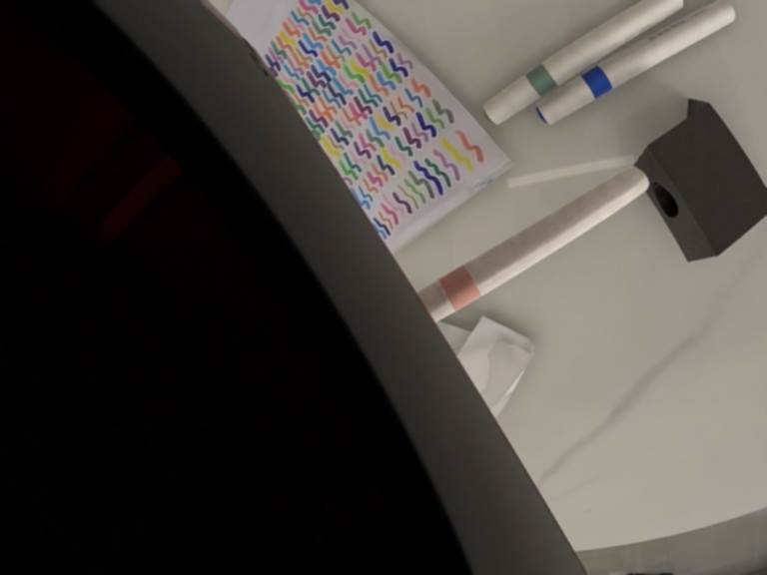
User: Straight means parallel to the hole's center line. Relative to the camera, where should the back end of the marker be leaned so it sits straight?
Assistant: Away from the camera

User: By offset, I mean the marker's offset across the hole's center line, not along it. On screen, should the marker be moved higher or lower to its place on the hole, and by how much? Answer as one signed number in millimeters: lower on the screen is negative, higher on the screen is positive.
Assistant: -14.4 mm

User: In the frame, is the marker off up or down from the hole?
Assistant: up

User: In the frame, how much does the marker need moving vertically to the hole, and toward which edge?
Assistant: 14.4 mm, toward the bottom edge

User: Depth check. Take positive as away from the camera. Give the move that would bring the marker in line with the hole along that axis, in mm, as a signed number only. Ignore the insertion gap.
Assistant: +14.3
